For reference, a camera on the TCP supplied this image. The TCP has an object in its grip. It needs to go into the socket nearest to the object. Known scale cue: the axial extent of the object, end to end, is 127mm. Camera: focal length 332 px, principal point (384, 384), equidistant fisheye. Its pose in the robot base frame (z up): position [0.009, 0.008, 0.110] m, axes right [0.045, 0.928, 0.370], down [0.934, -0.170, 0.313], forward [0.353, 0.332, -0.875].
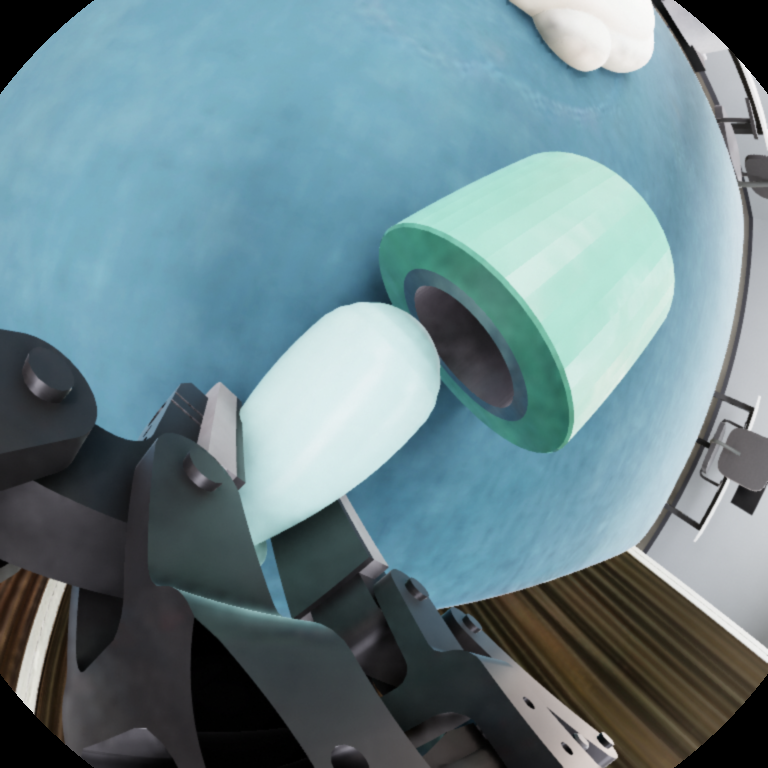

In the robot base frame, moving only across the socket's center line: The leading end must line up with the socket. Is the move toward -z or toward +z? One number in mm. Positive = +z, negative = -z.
4.6
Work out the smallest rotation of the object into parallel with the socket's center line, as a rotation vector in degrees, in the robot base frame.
[2, 1, -7]
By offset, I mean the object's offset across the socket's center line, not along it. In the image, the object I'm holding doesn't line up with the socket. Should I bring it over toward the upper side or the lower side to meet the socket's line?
lower
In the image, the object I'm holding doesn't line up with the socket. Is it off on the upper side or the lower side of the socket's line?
upper
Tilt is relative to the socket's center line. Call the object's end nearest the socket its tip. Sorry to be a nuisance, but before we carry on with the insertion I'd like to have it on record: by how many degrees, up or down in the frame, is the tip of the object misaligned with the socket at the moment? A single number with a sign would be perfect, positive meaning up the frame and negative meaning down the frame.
+7.1°
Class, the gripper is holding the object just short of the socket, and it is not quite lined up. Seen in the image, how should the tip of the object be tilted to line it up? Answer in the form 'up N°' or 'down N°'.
down 7.1°
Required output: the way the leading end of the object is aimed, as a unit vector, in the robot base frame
[-0.59, 0.81, -0.04]
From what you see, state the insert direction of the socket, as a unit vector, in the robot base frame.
[-0.49, 0.87, 0.00]
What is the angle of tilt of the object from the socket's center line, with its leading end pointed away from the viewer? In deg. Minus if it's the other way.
-1.3
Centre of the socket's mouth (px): (461, 349)
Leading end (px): (419, 325)
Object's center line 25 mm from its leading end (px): (338, 405)
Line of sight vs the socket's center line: 69.2°
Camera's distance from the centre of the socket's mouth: 7.6 cm
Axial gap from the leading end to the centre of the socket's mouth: 4.4 mm
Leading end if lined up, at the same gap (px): (446, 361)
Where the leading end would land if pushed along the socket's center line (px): (434, 314)
